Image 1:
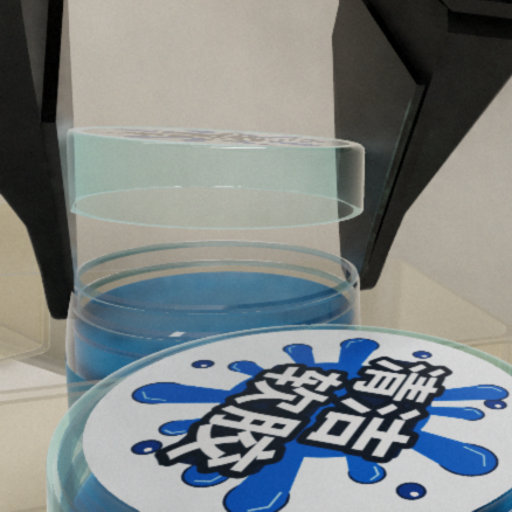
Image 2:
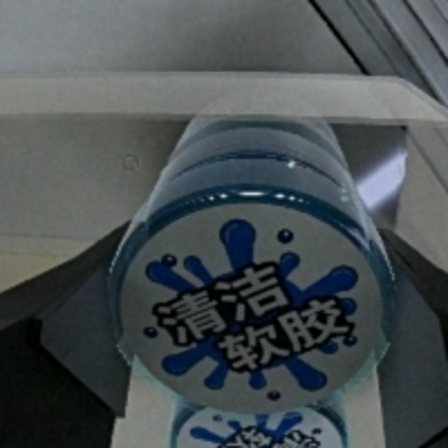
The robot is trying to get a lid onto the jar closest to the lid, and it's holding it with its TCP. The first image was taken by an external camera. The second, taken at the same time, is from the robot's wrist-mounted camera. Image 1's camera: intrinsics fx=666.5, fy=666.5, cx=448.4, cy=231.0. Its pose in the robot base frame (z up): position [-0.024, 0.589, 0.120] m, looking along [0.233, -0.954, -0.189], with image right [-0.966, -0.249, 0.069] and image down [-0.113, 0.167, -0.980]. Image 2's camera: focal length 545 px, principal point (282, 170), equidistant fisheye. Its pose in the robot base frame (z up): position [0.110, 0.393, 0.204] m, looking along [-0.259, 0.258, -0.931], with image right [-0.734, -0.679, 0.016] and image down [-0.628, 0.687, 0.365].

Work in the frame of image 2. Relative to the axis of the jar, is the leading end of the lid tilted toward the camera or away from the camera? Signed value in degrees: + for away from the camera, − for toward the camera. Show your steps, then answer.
If it were straight, the lid would be seen about 34° from end-on
It's seen about 33° from end-on
Its rear end leans 34 - 33 = 1° toward the camera, so its leading end points away from the camera
Answer: +1
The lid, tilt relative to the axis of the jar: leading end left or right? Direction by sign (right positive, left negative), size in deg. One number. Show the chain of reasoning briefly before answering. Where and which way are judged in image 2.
Leading end at (252, 285)
10 mm back along its center line: (251, 308)
If it were straight, that would be at (251, 309)
The difference has a component of 0.2 px right
At about 4.4 px/mm, that's 0.2 / 4.4 = 0.0 mm
Its rear end leans asin(0.0 / 10) = 0° that way
Answer: 0
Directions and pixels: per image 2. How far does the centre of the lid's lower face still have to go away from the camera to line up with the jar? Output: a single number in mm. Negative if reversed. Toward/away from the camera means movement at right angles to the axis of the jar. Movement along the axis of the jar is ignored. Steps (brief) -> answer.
Image 2: leading end at (252, 285), jar at (253, 265)
Image 1: leading end at (223, 204), jar at (223, 267)
Let g be the gap along the axis, d the offset away from image 2's camera, and s the offset to the right in image 2
s ≈ 0.1 mm
In image 2 it looks 4.9 mm out along the axis: 0.52 g + 0.85 d = 4.9
In image 1 it looks 14.8 mm out along the axis: 0.97 g - 0.25 d + 0.03 s = 14.8
Solving: g = 14.5 mm, d = -3.1 mm
Answer: +3.1
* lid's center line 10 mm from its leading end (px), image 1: (223, 161)
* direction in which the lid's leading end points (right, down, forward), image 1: [-0.07, 0.98, 0.17]
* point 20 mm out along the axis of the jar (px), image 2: (250, 308)
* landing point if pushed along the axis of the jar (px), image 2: (254, 255)
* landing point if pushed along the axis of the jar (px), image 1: (222, 263)
